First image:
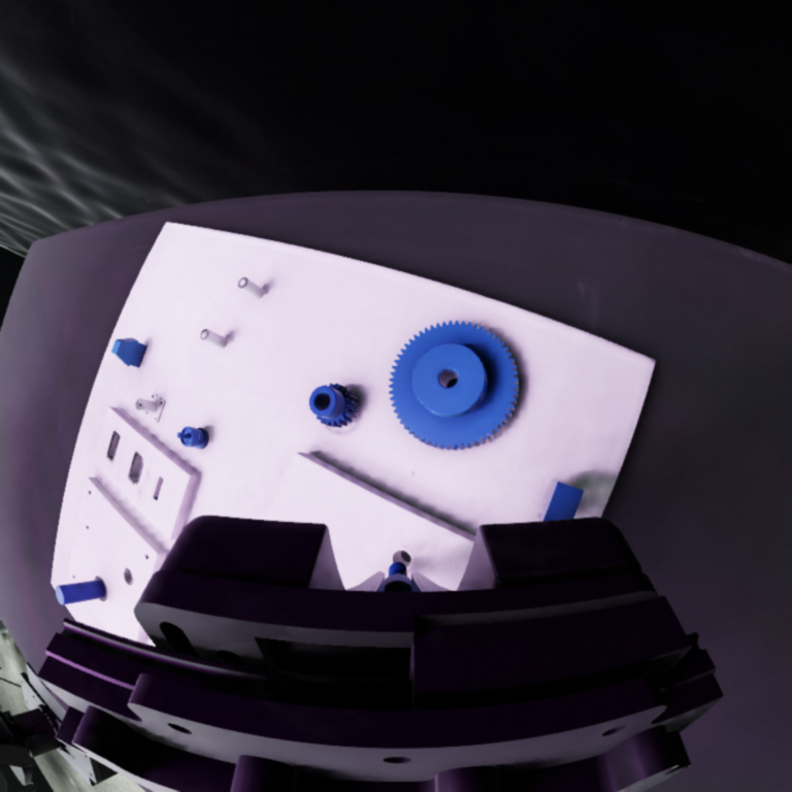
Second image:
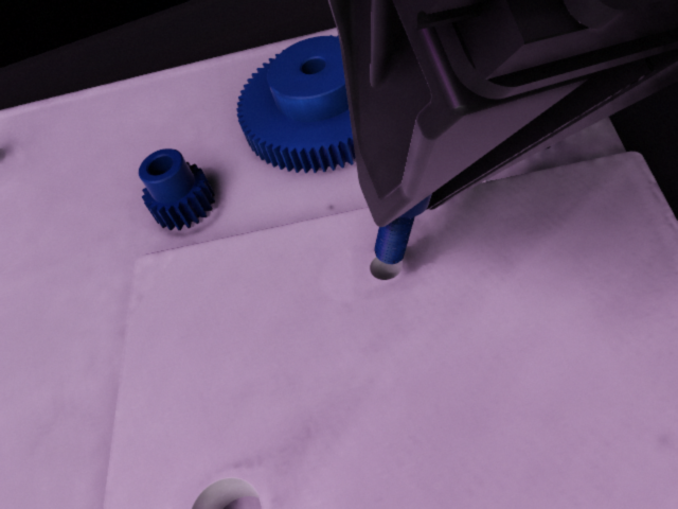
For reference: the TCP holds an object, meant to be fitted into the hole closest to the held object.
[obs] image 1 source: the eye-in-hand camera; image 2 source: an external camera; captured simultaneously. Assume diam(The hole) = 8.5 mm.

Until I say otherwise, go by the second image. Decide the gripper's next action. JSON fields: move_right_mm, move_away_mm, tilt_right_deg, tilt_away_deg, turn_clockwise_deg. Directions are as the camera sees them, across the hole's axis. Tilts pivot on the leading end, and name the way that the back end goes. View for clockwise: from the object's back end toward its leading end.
{"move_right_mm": -1.7, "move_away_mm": 2.5, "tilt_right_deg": -18, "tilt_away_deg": 1, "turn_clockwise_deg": 0}
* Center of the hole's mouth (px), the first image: [401, 559]
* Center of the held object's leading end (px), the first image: [397, 569]
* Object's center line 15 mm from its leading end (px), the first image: [397, 582]
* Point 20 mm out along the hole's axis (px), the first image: [388, 568]
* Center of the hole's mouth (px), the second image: [386, 265]
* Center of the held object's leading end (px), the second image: [389, 252]
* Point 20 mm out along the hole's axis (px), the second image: [373, 219]
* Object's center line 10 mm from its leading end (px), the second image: [395, 226]
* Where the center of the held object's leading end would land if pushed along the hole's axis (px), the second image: [394, 271]
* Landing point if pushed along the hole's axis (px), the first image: [403, 565]
